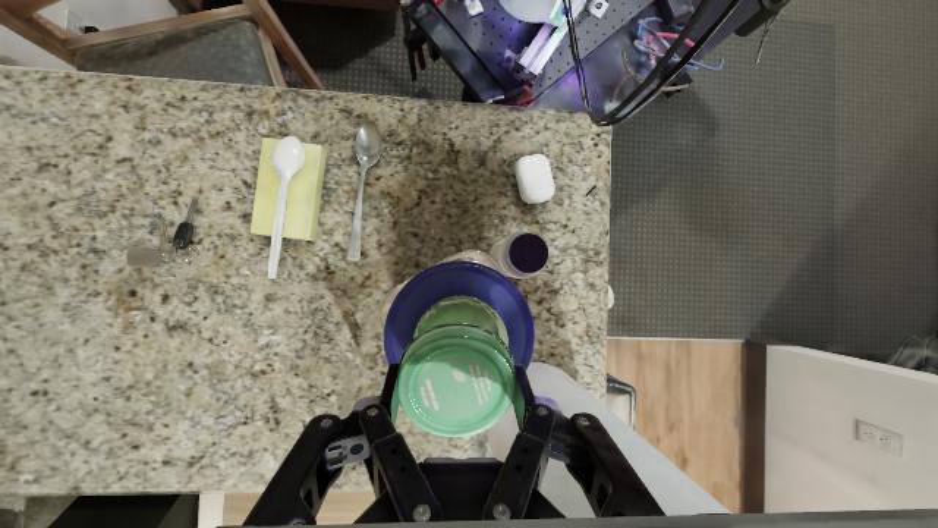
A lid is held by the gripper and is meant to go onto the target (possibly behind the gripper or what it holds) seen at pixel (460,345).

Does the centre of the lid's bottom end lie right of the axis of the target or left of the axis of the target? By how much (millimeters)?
left, 4.0 mm
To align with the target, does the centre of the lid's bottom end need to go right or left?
right
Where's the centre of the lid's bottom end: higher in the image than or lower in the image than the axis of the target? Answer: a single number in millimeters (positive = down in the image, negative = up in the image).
12.3
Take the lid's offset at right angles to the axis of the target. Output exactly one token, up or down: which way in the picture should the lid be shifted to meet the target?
up
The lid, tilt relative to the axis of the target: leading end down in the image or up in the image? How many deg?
up, 18°
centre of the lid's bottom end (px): (456, 374)
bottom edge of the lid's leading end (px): (456, 422)
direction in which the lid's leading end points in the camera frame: [-0.05, -0.28, 0.96]
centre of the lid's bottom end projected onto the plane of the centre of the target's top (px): (455, 362)
